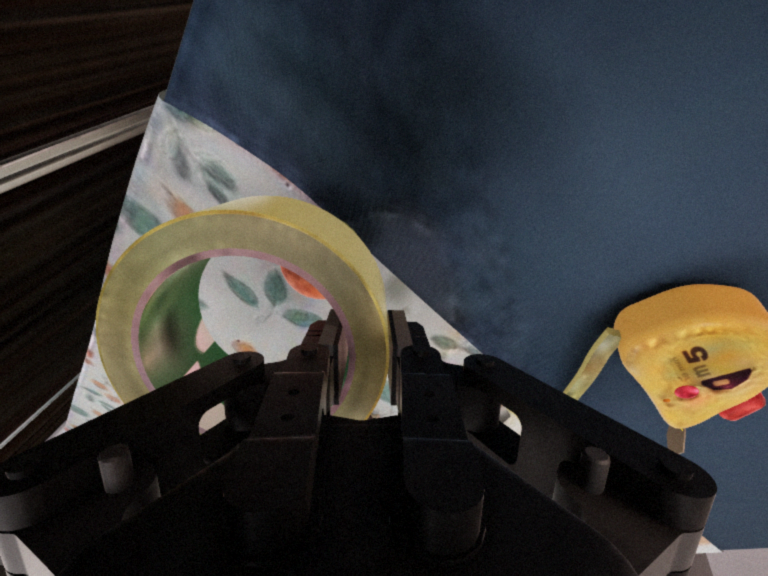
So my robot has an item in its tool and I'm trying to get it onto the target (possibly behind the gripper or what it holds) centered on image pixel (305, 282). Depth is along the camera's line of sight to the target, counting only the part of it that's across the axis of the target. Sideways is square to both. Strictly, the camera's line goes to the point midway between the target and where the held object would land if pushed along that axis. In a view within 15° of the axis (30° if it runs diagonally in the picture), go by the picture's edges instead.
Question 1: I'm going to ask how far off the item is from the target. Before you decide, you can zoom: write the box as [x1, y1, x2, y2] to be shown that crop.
[100, 80, 430, 410]
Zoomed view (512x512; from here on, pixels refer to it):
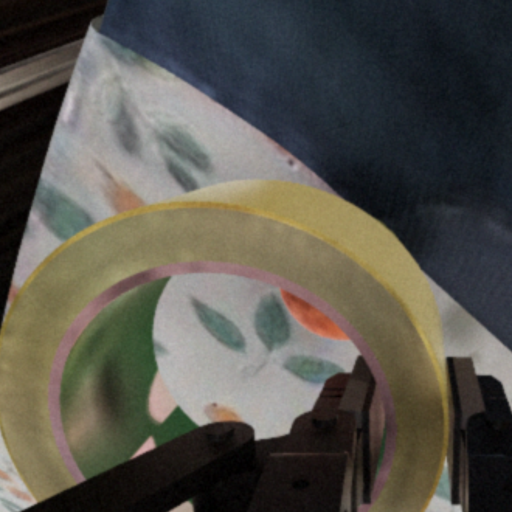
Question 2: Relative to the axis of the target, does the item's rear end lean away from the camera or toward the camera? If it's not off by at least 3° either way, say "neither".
toward
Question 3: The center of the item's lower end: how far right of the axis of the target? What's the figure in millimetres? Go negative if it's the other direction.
-4.5
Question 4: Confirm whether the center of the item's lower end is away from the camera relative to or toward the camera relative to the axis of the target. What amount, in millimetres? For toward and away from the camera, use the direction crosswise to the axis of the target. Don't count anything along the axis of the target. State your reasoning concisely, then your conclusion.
Leading end at (275, 351), target at (318, 314)
Gap along the axis ≈ 27.8 mm
Pushed straight on, it lands at (313, 298)
Its miss has a component of 10.9 px toward the camera
Scale that way ≈ 1.99 px/mm
Offset = 10.9 / 1.99 = 5.5 mm
=> 5.5 mm toward
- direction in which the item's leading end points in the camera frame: [-0.02, -0.33, 0.94]
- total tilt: 26°
